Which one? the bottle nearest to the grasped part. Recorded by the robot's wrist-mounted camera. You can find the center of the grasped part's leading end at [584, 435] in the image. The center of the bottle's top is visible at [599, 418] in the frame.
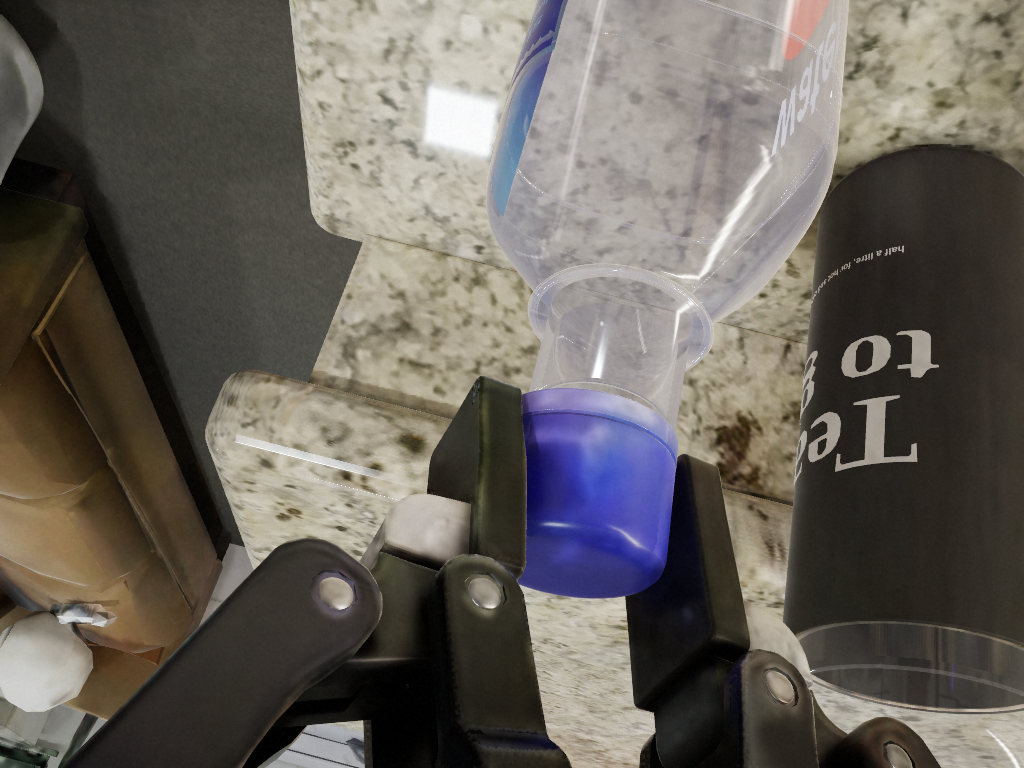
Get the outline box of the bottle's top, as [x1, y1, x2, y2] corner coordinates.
[526, 376, 675, 456]

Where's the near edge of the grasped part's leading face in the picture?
[594, 388]

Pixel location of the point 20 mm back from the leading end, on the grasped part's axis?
[569, 548]

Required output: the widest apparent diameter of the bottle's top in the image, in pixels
152 px

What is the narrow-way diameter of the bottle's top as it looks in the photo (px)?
75 px

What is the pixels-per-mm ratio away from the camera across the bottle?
3.0

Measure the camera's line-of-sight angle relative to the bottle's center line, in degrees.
60°

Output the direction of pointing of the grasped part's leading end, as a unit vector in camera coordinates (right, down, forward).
[0.16, -0.85, 0.51]

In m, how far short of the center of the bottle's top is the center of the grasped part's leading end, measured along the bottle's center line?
0.0039 m

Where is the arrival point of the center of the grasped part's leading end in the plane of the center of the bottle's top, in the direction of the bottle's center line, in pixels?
[589, 415]

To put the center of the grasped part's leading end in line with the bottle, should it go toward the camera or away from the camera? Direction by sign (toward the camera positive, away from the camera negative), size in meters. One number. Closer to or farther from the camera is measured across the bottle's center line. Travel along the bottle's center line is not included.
-0.0003

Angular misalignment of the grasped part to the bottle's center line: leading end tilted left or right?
Left

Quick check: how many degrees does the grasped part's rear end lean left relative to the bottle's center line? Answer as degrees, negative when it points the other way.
-4
